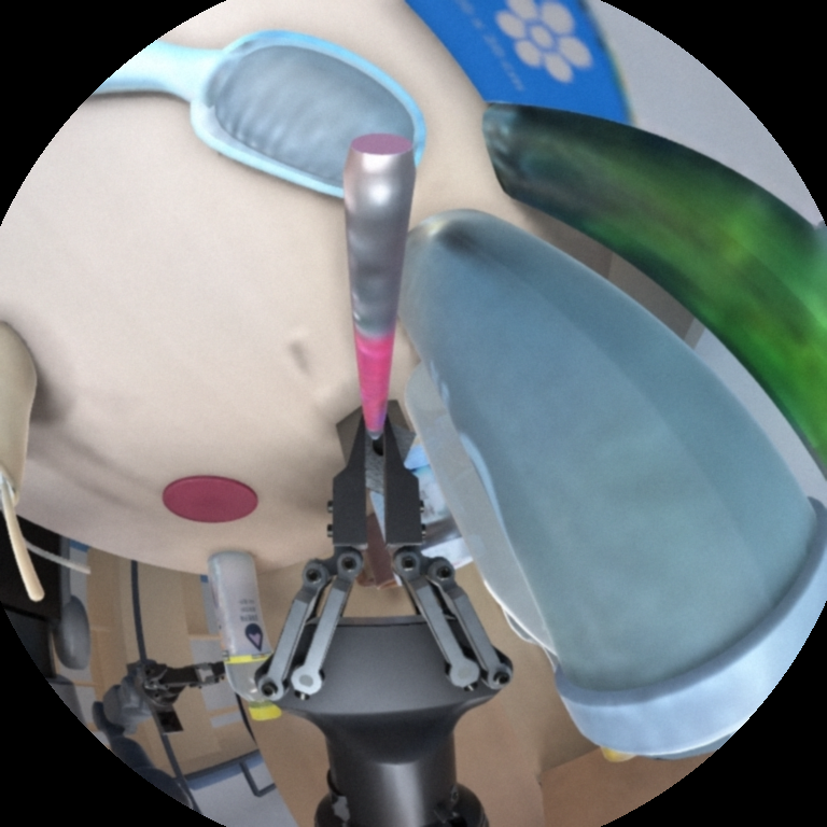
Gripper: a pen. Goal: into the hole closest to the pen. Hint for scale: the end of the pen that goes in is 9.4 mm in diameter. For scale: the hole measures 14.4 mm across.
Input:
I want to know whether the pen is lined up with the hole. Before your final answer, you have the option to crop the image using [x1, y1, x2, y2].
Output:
[340, 380, 450, 490]
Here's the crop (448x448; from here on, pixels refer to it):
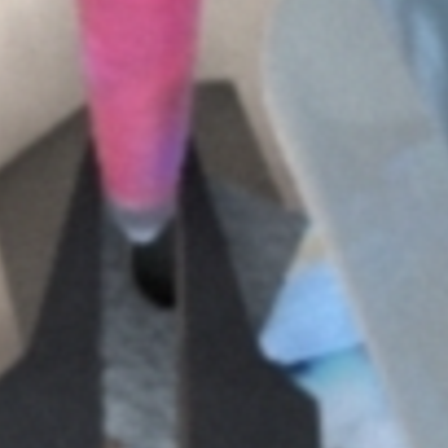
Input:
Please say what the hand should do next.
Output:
Swing the pen's back end 9.5° toward the bottom of the picture, pivoting on its leading end. Move the pen 0.49 cm to the right and 0.39 cm toward the bottom of the picture. Then push it straight in.
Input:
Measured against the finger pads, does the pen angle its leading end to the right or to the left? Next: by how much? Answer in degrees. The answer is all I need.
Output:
Right, 1.9°
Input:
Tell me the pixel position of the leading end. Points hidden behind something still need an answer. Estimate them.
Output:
(142, 226)
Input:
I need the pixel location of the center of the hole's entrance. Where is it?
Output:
(177, 256)
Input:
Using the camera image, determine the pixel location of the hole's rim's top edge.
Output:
(178, 203)
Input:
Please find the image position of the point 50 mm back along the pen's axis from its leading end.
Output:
(140, 110)
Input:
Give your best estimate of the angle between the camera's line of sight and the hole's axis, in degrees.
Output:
2.6°
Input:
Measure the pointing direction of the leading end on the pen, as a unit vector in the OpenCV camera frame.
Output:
[-0.11, 0.30, 0.95]
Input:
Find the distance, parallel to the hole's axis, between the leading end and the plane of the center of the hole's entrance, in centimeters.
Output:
Hard to tell when looking along the axis: probably 0.00 to 1.50 cm. A look from the side would help.
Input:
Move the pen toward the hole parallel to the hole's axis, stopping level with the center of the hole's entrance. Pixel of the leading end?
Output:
(142, 227)
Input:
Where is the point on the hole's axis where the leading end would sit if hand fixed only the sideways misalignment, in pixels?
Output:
(177, 255)
